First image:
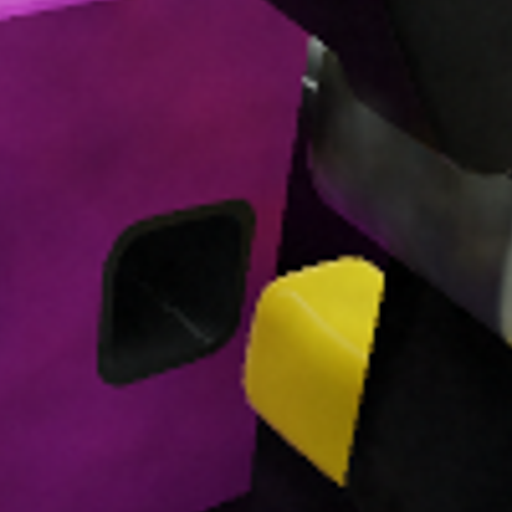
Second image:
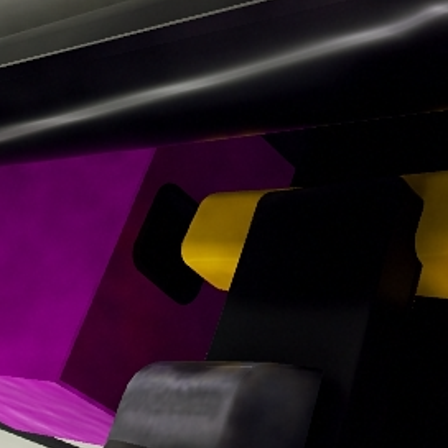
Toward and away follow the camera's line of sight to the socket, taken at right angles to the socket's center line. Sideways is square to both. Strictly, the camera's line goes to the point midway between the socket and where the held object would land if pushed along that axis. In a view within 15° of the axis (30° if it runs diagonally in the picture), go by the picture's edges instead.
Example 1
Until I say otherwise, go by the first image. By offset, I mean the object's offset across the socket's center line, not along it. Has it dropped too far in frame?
No
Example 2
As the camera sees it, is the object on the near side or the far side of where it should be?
the far side
